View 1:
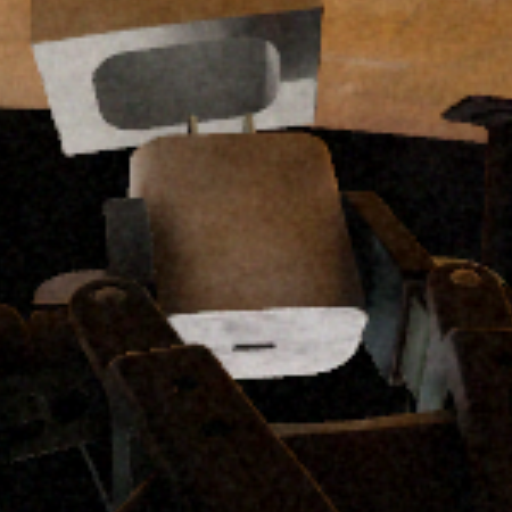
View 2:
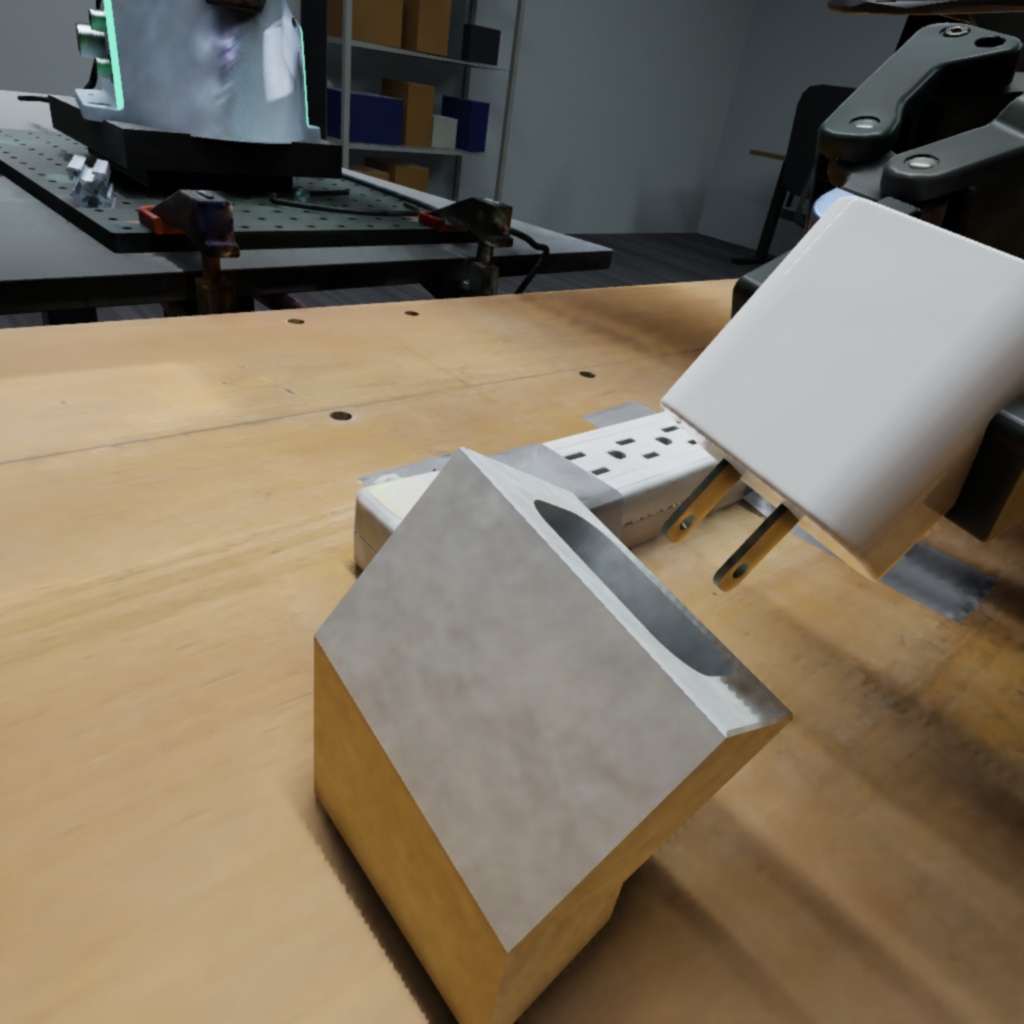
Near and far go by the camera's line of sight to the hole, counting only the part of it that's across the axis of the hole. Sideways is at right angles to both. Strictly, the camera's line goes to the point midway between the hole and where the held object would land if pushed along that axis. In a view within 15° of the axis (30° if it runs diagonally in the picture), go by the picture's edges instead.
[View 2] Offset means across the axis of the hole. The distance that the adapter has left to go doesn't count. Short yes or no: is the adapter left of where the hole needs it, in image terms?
No

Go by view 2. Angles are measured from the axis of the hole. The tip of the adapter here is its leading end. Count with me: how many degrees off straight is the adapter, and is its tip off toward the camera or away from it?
4 degrees, toward the camera.

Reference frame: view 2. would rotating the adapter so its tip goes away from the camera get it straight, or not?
yes

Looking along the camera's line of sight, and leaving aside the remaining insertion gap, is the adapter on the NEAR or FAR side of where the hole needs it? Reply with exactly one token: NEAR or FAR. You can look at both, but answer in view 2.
NEAR

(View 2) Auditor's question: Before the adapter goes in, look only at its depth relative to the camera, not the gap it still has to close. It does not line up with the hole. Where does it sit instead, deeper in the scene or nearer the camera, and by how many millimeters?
Nearer the camera, 3 mm

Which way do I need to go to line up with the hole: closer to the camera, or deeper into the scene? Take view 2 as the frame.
Deeper into the scene.
